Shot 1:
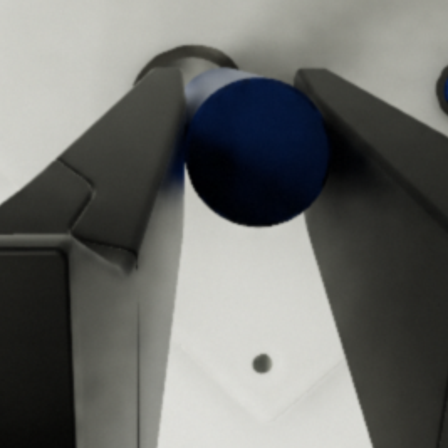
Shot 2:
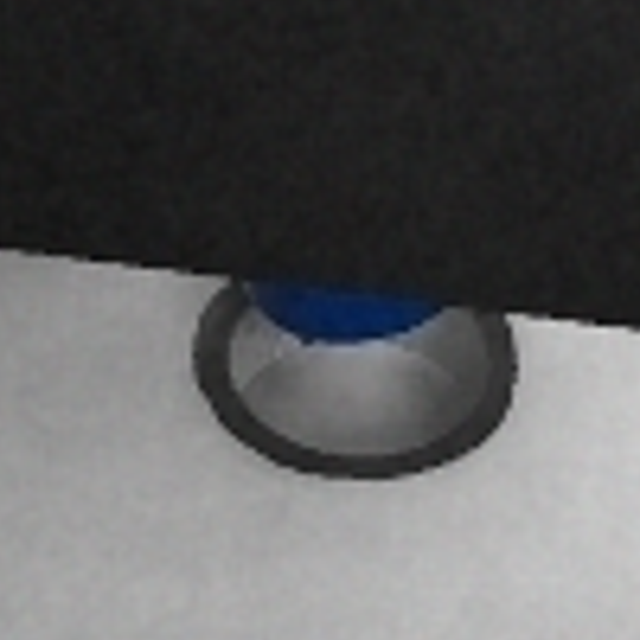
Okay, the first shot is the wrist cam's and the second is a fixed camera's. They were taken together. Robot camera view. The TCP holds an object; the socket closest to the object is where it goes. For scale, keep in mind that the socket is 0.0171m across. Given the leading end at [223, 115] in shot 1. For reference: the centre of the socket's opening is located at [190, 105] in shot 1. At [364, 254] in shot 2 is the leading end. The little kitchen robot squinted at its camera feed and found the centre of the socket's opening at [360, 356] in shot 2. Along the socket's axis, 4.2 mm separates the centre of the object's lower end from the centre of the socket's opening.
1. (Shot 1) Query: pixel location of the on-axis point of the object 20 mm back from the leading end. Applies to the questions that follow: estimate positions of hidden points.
[234, 127]

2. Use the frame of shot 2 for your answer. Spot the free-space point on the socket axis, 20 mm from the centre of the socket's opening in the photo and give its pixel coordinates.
[371, 129]

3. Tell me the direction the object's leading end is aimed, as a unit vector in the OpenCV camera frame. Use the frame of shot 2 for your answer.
[0.10, 0.61, 0.79]

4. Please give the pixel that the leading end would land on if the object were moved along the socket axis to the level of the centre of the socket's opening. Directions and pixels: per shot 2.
[362, 298]

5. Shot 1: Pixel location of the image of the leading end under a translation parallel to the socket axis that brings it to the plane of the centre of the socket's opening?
[220, 108]

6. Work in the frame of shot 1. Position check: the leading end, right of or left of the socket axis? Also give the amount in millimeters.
5.0 mm right

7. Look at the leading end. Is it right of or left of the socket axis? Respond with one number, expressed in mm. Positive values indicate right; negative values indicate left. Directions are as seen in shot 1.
+5.0

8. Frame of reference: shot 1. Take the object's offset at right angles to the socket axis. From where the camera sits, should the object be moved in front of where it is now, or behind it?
in front

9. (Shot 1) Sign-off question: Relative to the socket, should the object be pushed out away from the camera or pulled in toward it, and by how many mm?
In toward the camera, 1.8 mm

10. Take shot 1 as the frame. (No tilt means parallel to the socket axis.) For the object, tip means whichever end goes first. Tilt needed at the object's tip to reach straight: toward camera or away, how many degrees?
Toward, 13°

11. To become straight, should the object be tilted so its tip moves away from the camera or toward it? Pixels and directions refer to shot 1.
It should be tilted so its tip moves toward the camera.
